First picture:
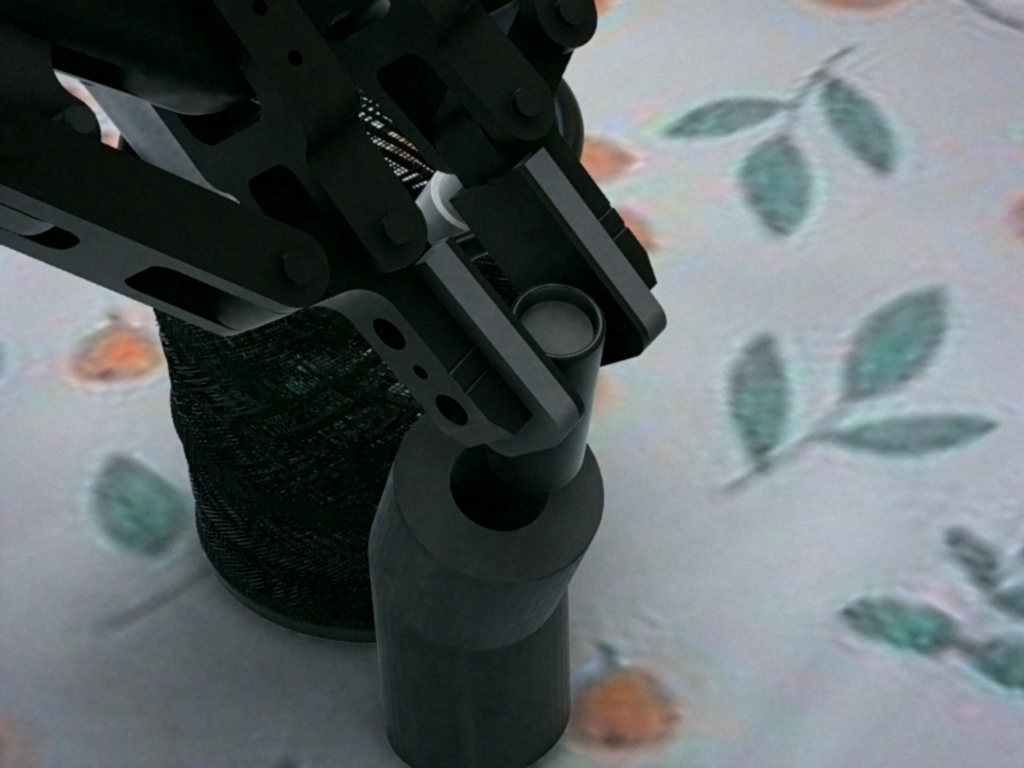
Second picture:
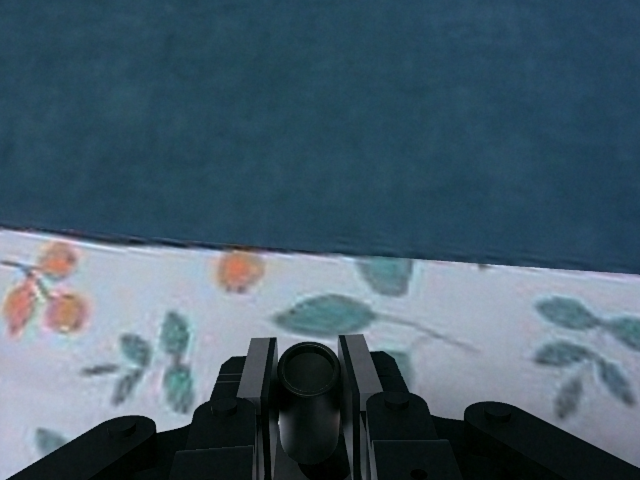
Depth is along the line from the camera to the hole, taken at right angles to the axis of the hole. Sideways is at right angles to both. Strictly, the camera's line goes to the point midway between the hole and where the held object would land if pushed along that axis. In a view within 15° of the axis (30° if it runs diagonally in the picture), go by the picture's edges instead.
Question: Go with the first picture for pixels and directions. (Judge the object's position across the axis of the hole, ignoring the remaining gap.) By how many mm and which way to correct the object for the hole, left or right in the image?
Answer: 3.1 mm left

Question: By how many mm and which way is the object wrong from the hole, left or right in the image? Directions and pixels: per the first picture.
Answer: 3.1 mm right

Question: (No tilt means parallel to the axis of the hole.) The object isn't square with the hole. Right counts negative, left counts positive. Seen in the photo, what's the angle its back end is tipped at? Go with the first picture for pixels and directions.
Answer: 8°

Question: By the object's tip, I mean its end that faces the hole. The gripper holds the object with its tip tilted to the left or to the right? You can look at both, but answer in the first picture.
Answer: The tip is tilted to the right.

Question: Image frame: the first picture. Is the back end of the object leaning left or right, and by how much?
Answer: Left, 8°

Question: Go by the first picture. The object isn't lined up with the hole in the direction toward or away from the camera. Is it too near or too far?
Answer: Too far

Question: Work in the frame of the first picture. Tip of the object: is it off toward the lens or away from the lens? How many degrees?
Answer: Toward the lens, 3°

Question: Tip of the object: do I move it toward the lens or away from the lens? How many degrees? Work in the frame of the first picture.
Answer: Away from the lens, 3°

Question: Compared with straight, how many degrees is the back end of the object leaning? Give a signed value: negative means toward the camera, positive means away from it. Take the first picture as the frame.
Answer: +3°
